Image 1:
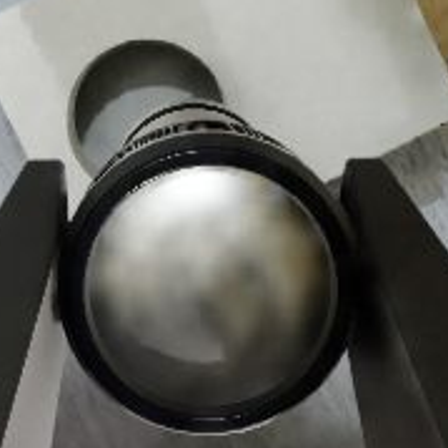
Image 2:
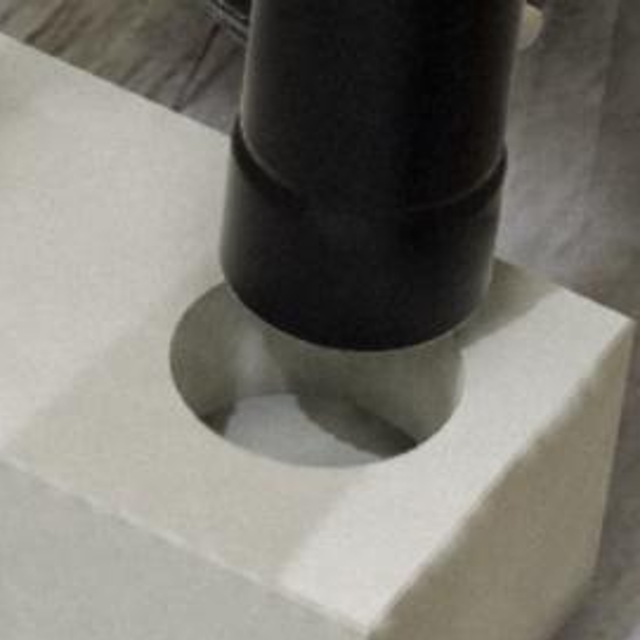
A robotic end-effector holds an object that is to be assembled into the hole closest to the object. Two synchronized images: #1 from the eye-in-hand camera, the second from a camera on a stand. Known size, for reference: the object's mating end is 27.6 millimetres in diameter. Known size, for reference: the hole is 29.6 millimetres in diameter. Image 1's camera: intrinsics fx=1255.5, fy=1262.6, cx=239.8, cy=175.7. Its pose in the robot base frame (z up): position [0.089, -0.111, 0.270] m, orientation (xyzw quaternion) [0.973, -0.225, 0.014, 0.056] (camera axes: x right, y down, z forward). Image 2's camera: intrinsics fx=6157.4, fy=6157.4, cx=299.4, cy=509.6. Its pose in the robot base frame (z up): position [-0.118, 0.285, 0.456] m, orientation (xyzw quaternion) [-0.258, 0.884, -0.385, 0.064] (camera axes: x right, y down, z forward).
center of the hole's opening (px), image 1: [147, 120]
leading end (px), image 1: [192, 174]
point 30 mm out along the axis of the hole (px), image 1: [143, 131]
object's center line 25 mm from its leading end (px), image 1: [195, 191]
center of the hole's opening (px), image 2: [317, 364]
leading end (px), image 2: [354, 263]
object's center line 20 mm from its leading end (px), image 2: [374, 111]
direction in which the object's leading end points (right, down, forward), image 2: [-0.09, 0.72, 0.69]
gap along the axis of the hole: 2.9 mm
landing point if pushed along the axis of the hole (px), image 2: [351, 284]
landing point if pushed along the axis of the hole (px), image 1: [192, 172]

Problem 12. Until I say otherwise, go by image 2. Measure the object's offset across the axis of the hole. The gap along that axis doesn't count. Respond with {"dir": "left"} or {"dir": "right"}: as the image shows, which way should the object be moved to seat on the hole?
{"dir": "left"}

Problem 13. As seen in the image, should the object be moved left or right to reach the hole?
Left

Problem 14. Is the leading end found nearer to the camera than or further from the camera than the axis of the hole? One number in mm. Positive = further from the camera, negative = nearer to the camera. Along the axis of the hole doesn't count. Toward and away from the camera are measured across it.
12.4

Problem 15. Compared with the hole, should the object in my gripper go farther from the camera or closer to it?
It should go closer to the camera.
